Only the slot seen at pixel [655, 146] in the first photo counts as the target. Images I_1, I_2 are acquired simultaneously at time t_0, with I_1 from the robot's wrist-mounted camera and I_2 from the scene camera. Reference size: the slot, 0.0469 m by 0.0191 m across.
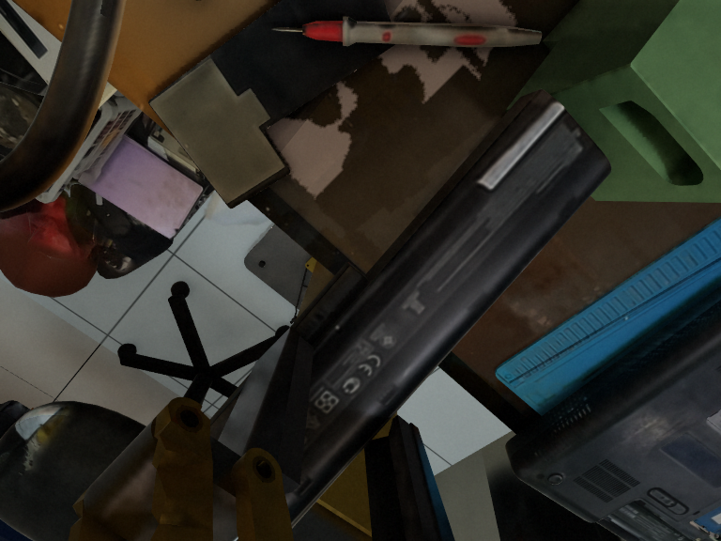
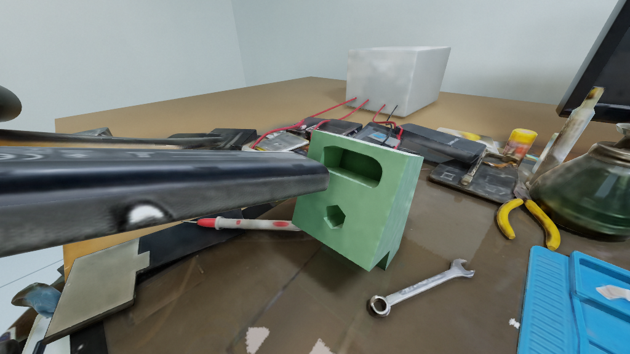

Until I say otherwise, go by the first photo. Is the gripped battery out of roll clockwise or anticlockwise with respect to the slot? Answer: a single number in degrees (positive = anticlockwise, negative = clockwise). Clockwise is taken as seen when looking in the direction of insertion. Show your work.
Across its leading end, its midline runs from (533, 90) to (606, 173)
Matched to the slot, that would run from (533, 90) to (606, 173)
So it's rolled about 0°
=> 0
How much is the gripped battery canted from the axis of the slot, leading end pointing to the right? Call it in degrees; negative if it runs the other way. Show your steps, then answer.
Leading end at (571, 133)
50 mm back along its center line: (485, 230)
If it were straight, that would be at (492, 235)
The difference has a component of 8.5 px to the left
At about 2.57 px/mm, that's 8.5 / 2.57 = 3.3 mm
Its back end leans asin(3.3 / 50) = 4° that way, so its leading end points to the right
=> 4
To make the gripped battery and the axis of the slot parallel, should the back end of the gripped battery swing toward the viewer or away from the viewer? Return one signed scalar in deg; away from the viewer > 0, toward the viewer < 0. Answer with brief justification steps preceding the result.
If it were straight, the gripped battery would be seen about 63° from end-on
It's seen about 64° from end-on
Its back end leans 64 - 63 = 1° away from the viewer, so its leading end points toward the viewer
=> -1
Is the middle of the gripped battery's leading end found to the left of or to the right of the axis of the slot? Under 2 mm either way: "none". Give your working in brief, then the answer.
Leading end at (571, 133), slot at (655, 146)
Gap along the axis ≈ 13.2 mm
Pushed straight in, it lands at (592, 106)
Its miss has a component of 75.6 px to the left
Scale that way ≈ 2.74 px/mm
Offset = 75.6 / 2.74 = 27.6 mm
=> left
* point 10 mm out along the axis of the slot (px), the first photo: (639, 167)
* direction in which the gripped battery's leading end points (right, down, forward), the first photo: [0.66, -0.75, -0.05]
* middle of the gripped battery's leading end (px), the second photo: (304, 169)
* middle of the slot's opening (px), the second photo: (349, 164)
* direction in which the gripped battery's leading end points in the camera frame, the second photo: [0.64, -0.08, 0.76]
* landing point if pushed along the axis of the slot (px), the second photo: (315, 168)
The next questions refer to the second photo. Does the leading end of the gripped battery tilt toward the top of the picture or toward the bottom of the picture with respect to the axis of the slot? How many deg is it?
up, 1°
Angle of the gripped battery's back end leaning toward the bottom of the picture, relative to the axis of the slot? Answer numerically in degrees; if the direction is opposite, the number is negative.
1
